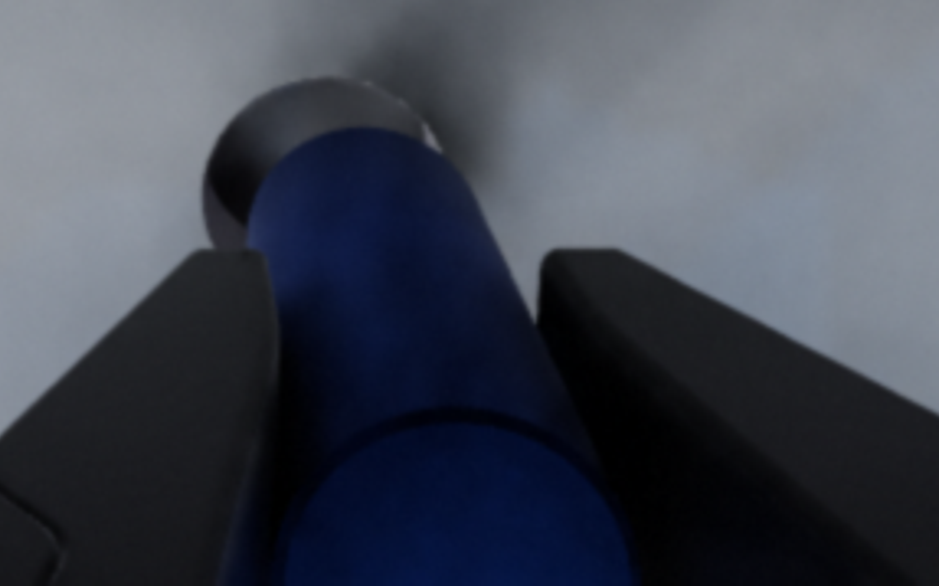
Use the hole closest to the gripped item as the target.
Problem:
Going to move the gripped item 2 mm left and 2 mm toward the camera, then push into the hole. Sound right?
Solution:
Yes. It's already straight, so go ahead.

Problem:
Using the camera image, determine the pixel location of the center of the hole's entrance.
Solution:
(324, 196)

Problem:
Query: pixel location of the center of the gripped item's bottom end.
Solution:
(365, 237)

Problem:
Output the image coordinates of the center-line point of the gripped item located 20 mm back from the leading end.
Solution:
(393, 342)

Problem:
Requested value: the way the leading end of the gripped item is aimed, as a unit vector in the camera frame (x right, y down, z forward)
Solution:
[0.04, -0.15, 0.99]

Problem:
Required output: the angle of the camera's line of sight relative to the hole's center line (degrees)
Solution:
18

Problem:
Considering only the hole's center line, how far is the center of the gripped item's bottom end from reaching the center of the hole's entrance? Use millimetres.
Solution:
6 mm

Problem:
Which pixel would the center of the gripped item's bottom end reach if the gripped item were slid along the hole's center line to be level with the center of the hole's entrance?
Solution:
(357, 210)

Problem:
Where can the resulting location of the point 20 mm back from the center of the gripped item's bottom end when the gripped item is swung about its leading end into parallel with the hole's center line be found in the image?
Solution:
(395, 348)

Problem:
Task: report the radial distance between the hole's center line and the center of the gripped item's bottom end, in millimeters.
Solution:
3
